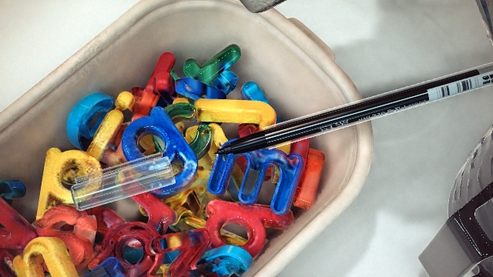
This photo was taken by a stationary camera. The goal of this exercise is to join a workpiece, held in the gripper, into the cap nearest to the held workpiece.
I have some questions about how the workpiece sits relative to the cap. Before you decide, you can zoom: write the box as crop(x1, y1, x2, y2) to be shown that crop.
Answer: crop(120, 70, 290, 240)
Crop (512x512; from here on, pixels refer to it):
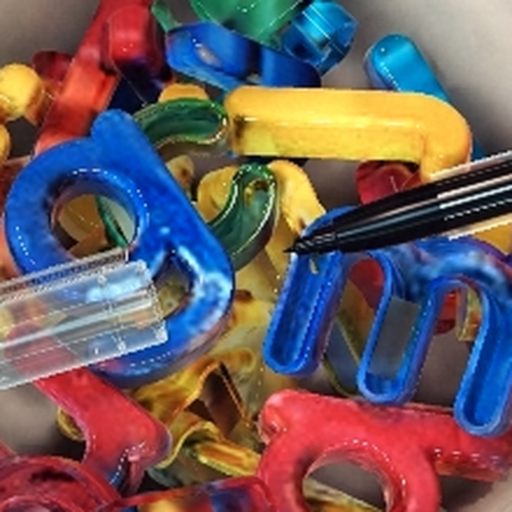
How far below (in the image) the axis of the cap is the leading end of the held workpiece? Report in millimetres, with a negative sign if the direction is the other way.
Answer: -1
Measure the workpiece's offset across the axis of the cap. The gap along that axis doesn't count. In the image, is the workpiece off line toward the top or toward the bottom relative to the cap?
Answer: Toward the top
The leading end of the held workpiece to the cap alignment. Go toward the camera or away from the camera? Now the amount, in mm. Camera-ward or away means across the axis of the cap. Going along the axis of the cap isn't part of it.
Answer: Unclear from this view: somewhere between 7 mm toward and 10 mm away. I'd look again from closer, or from another side.
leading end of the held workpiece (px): (280,252)
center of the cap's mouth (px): (154,300)
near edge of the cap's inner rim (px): (152,301)
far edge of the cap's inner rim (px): (157,299)
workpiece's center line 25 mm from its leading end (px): (481,194)
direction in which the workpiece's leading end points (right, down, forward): [-0.96, 0.28, -0.03]
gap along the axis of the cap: 16 mm
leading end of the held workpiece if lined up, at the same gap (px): (283,261)
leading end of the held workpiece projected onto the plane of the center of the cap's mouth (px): (149,291)
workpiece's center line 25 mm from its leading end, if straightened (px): (481,193)
